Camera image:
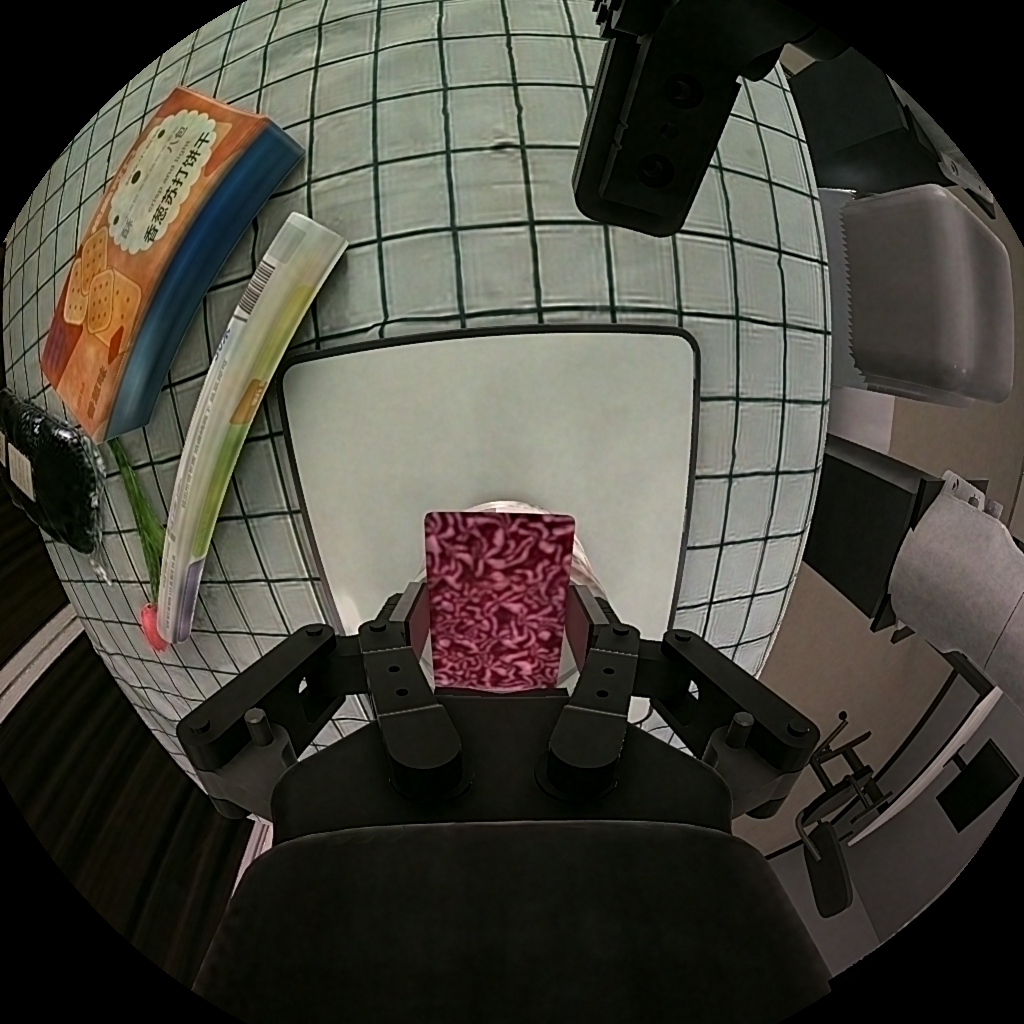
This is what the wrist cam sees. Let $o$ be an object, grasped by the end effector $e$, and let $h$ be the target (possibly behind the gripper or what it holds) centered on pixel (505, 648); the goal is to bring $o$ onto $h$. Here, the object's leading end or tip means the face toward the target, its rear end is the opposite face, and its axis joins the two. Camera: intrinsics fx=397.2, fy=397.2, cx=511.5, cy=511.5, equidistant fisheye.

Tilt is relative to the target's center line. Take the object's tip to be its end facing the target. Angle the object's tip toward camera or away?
toward

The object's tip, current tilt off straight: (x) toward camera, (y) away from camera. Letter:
y

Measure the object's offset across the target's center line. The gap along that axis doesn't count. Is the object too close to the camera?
Yes.

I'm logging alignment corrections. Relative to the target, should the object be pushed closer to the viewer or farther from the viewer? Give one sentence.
It should be pushed farther from the viewer.

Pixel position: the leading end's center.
[496, 612]

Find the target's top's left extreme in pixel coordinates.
[394, 648]

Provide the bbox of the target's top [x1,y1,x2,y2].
[395, 549, 615, 716]

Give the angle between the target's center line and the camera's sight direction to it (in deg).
42

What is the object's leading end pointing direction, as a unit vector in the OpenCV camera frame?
[-0.04, -0.30, 0.95]

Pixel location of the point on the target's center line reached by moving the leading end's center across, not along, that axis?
[505, 655]
